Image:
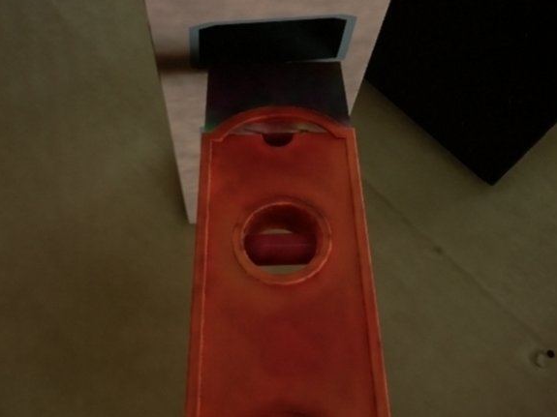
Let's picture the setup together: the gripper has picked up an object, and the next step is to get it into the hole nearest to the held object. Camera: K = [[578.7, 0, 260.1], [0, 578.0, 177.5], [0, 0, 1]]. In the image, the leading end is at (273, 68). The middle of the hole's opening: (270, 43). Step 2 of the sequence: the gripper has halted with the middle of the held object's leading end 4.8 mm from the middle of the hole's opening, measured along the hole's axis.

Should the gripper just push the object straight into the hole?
No. Swing the object's tail end 4.5° right and 9.5° away from the camera, pivoting on its leading end. Move the object 6.4 mm towards the camera. Then slide it straight in.
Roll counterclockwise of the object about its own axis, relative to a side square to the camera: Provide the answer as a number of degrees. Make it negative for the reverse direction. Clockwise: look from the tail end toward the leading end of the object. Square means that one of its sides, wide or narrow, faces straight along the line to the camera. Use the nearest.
-2.7
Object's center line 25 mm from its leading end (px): (275, 133)
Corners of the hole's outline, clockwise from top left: (196, 25), (348, 16), (336, 58), (199, 67)
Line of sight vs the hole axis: 53.1°
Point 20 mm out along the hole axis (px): (279, 99)
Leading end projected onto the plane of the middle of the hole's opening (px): (271, 55)
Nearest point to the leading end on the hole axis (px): (272, 56)
